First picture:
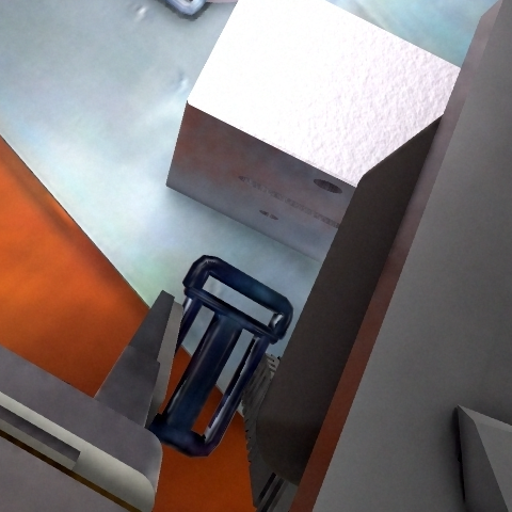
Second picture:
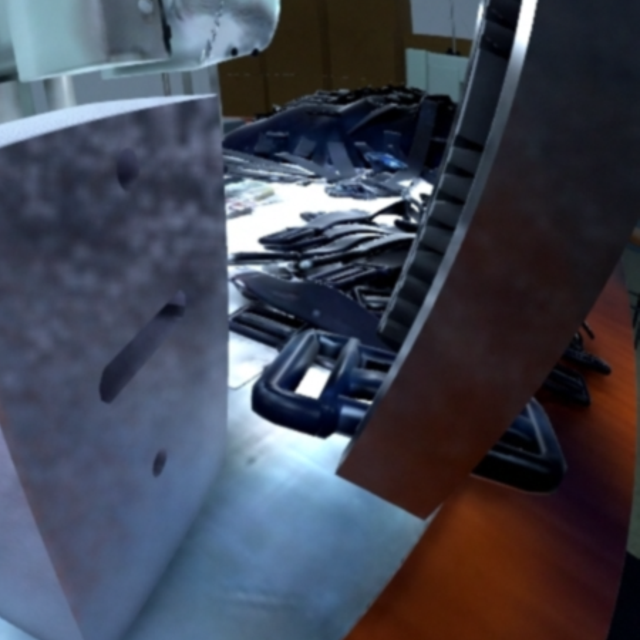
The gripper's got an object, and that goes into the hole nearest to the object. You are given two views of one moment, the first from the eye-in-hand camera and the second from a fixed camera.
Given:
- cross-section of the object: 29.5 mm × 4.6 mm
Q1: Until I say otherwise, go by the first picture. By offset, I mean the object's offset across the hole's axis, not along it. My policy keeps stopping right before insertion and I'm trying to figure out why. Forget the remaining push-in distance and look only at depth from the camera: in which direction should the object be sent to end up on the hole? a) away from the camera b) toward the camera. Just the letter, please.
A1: a

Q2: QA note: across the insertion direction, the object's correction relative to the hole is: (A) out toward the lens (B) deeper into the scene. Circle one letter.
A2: B

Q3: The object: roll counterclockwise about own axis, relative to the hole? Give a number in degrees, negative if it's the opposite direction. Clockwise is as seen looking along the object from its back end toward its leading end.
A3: -11.0

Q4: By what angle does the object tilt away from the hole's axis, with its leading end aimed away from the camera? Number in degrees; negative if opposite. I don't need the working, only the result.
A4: -0.1

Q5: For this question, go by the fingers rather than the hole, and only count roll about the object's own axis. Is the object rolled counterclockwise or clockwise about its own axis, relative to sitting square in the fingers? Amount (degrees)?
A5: clockwise, 11.5°

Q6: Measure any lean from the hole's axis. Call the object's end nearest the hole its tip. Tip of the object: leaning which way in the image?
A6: Right

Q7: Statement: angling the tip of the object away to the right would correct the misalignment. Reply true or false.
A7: false
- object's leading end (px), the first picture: (251, 277)
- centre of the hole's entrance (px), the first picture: (292, 203)
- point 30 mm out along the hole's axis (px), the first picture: (244, 310)
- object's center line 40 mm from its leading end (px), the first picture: (172, 428)
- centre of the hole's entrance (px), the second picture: (148, 340)
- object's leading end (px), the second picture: (274, 363)
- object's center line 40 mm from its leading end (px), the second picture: (533, 438)
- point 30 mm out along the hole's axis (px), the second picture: (328, 378)
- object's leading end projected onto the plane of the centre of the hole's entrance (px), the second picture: (141, 336)
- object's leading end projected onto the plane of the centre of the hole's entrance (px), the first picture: (287, 198)
